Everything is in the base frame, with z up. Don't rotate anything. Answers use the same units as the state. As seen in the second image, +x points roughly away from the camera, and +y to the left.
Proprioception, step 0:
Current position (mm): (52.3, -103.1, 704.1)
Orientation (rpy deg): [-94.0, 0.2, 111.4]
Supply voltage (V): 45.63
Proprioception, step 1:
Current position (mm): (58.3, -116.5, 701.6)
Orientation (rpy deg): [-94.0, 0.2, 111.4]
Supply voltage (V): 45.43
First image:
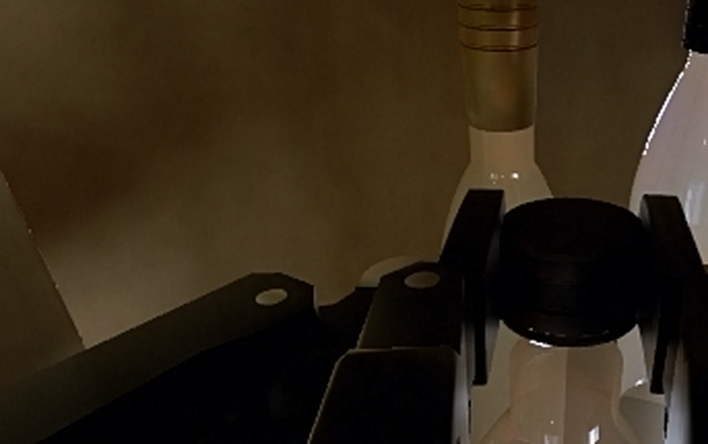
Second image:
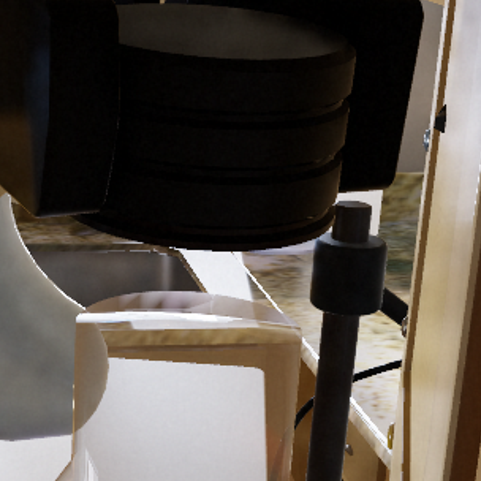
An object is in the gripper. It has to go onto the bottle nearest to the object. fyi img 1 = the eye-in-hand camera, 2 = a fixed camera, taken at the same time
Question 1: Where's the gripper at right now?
(58.3, -116.5, 701.6)
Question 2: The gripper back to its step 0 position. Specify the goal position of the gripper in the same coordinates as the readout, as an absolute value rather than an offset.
(52.3, -103.1, 704.1)
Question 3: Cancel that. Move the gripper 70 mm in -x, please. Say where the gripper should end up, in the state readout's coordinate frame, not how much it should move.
(-11.7, -116.5, 701.6)
